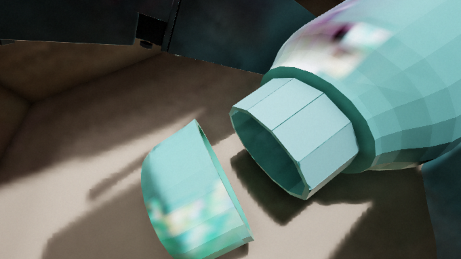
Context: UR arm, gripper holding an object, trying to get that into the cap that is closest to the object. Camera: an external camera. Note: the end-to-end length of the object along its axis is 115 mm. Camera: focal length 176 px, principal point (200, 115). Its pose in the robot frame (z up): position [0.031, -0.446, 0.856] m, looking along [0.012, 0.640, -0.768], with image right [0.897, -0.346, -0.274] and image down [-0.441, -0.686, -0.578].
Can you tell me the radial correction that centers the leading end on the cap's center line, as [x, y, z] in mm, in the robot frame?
[0.1, 0.8, -2.6]

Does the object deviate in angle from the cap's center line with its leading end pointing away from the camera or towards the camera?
Towards

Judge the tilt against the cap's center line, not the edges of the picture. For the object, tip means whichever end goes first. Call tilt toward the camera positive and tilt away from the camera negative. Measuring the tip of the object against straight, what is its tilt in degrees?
+6°

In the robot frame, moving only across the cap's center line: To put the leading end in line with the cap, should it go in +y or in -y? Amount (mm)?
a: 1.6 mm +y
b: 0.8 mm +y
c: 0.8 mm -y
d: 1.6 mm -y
b

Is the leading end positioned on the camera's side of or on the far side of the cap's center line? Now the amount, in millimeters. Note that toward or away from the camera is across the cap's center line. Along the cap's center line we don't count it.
Can't tell exactly from this view: somewhere between 15.0 mm to the camera's side and 14.0 mm to the far side. A closer look or another angle would help.

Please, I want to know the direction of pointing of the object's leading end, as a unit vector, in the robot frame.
[-0.98, -0.17, 0.00]

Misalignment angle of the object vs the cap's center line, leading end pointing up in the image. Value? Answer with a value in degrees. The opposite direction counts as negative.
-9

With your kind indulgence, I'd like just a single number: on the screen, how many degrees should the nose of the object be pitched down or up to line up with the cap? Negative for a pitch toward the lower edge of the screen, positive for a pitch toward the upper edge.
+9°

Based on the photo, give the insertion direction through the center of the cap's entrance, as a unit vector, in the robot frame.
[-1.00, 0.00, -0.03]

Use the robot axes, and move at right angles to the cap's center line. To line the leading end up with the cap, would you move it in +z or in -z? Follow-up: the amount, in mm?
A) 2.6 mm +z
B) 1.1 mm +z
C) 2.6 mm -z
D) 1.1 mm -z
C
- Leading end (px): (261, 150)
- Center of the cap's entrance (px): (222, 171)
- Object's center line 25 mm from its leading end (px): (319, 108)
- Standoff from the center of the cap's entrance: 14.6 mm
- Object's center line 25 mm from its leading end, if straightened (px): (331, 115)
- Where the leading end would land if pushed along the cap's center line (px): (221, 171)
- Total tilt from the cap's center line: 10 degrees
